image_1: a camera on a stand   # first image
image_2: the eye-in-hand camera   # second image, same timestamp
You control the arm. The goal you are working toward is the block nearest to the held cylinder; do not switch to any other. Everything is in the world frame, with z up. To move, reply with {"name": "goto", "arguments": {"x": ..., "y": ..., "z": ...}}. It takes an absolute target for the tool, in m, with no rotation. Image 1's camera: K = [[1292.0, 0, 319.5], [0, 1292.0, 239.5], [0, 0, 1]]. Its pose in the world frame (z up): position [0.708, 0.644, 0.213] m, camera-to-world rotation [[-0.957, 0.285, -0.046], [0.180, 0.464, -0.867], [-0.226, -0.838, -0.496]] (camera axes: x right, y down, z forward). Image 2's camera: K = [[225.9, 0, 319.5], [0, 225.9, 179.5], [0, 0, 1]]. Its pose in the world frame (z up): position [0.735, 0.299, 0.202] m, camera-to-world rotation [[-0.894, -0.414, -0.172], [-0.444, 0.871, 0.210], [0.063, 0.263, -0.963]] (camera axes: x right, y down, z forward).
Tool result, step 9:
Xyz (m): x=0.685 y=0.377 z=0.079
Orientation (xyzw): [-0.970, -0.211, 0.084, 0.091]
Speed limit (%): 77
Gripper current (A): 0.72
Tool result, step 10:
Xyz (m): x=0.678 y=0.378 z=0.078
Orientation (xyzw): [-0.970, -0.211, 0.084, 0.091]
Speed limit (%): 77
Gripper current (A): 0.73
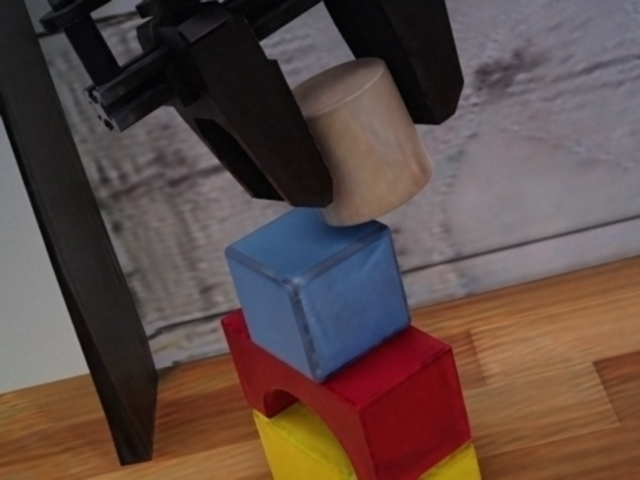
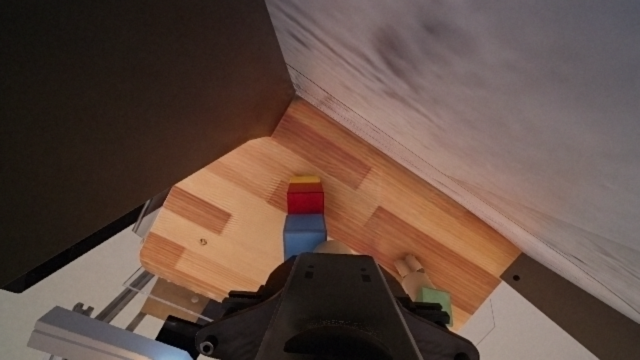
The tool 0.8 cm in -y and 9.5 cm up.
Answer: {"name": "goto", "arguments": {"x": 0.678, "y": 0.370, "z": 0.173}}
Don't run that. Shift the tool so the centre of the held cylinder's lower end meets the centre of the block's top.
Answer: {"name": "goto", "arguments": {"x": 0.697, "y": 0.381, "z": 0.074}}
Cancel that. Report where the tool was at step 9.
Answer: x=0.685 y=0.377 z=0.079
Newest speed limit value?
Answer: 77%
